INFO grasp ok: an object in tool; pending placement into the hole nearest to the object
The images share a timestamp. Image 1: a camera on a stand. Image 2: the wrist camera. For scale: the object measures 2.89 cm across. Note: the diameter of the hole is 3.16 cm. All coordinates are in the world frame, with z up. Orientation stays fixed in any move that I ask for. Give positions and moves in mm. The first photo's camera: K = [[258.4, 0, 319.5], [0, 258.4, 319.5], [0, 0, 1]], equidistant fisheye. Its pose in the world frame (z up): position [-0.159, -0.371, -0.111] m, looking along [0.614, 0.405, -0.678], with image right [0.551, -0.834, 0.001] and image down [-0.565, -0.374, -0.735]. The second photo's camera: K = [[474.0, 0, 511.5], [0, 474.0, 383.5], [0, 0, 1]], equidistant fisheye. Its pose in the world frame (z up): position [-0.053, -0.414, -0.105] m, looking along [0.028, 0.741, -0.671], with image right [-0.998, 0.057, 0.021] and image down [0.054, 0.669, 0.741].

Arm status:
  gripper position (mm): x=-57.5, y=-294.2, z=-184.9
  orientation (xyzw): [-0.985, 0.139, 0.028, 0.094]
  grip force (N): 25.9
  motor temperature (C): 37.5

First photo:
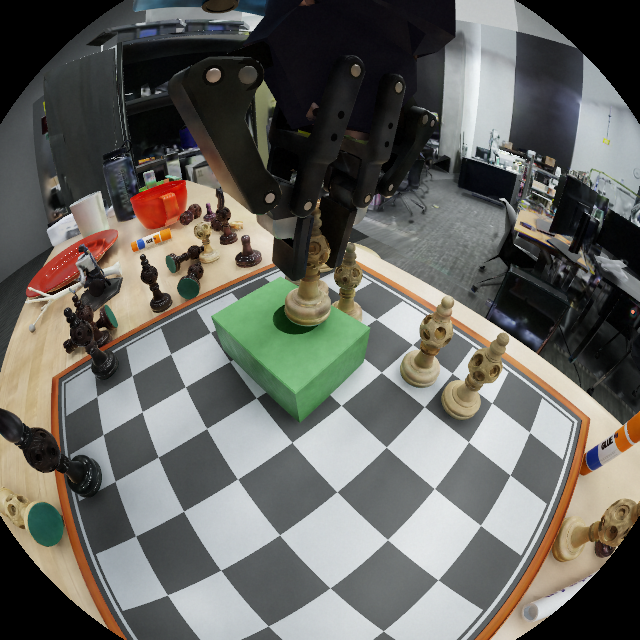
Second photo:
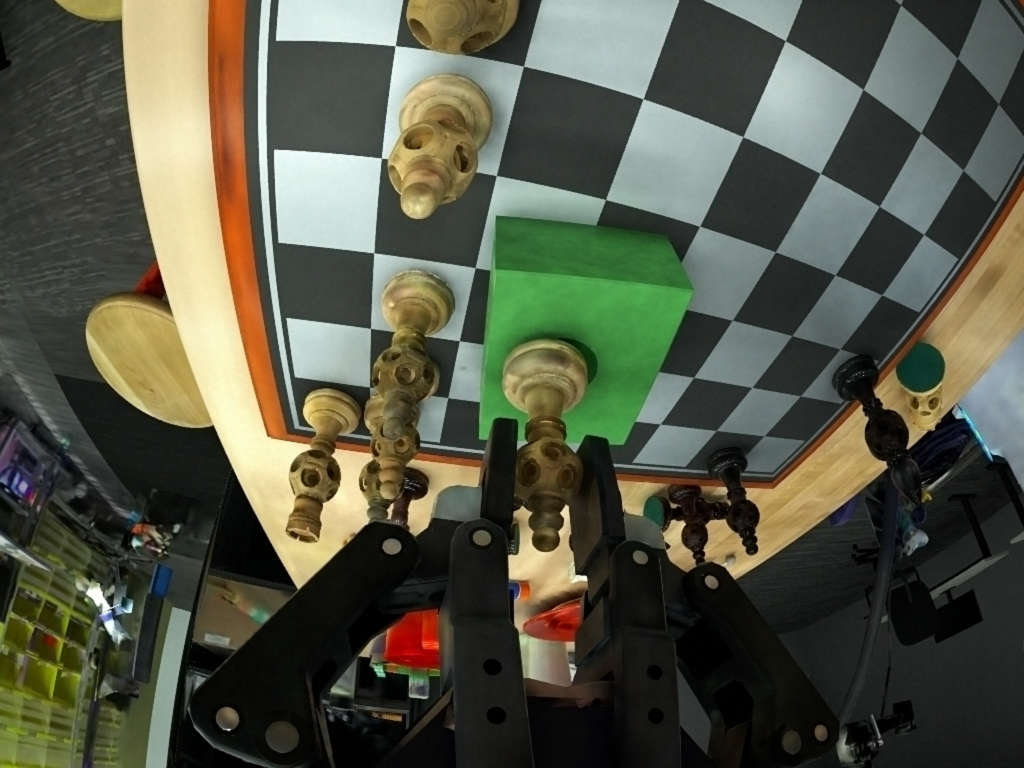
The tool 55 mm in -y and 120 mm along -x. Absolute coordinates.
x=-177.5, y=-349.2, z=-184.9
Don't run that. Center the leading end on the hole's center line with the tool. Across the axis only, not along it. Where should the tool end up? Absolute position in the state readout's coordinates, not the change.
x=-61.1, y=-288.2, z=-184.9
